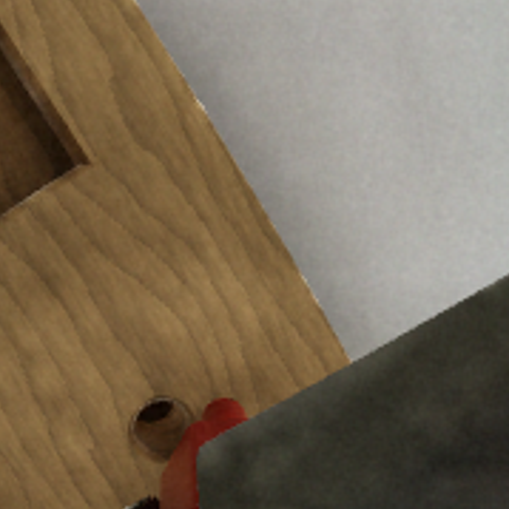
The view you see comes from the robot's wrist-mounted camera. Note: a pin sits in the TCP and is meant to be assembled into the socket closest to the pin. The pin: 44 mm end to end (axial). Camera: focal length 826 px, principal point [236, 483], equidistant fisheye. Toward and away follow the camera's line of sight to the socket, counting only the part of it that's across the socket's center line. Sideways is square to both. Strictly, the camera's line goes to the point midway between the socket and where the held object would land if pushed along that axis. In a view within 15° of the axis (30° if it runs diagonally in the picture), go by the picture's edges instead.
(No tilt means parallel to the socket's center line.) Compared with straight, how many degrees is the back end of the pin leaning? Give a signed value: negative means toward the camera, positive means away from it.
+6.6°
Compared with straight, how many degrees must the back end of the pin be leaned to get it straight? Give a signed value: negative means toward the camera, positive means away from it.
-6.6°
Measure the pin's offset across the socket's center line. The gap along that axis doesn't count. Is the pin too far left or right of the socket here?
right
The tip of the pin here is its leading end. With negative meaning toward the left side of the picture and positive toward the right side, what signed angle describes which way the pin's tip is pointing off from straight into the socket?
+11.4°
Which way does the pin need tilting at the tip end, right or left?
Left
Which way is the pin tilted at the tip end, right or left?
Right
